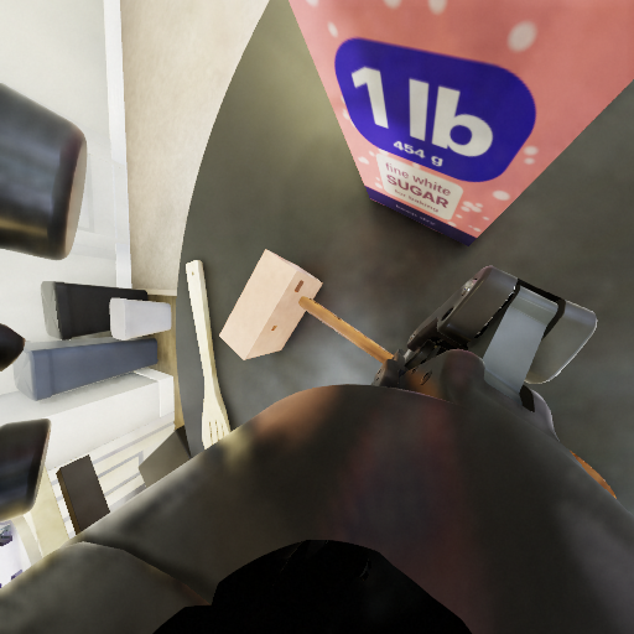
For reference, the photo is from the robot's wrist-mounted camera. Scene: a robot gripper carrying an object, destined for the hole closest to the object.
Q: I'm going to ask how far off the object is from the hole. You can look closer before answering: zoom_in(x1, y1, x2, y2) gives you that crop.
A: zoom_in(240, 220, 370, 350)
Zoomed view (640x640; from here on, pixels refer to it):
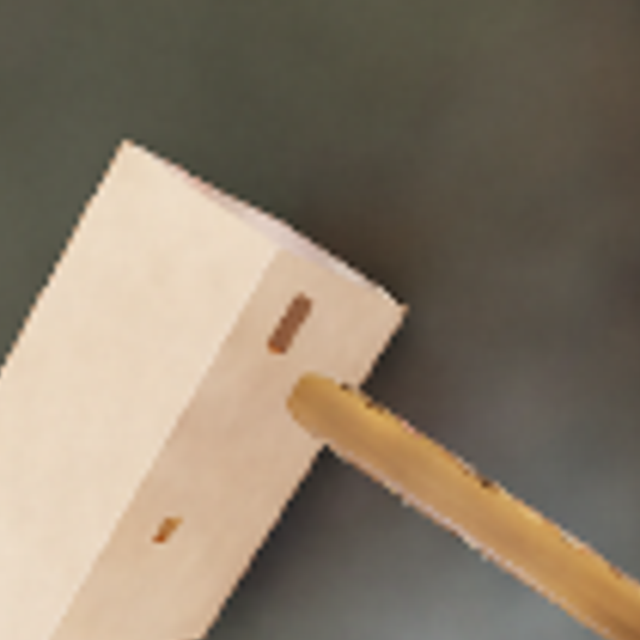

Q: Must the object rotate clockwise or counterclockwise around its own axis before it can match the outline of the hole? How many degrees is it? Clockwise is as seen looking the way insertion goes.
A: Hard to tell from this view: probably between 20° clockwise and 27° counterclockwise. A closer look or another angle would help.

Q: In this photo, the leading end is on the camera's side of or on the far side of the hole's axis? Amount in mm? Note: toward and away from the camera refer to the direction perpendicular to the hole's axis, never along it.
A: Hard to tell from this view: somewhere between 8 mm to the camera's side and 2 mm to the far side. A closer look or another angle would help.

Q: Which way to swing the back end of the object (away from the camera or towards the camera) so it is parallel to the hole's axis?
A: towards

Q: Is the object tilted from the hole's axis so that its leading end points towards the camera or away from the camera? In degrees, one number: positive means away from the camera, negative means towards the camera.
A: -4

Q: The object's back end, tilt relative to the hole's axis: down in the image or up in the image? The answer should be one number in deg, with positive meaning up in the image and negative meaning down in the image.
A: 2

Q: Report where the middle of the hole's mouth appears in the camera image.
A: (290, 324)

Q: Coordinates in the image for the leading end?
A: (299, 388)

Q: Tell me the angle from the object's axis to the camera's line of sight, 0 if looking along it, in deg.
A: 69

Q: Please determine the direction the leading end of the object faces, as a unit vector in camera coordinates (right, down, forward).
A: [-0.79, -0.56, 0.25]

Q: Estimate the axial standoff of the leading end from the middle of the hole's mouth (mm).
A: 10

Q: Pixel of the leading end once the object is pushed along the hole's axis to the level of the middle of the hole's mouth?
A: (258, 358)

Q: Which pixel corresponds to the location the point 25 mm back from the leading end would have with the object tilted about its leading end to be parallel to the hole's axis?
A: (409, 469)
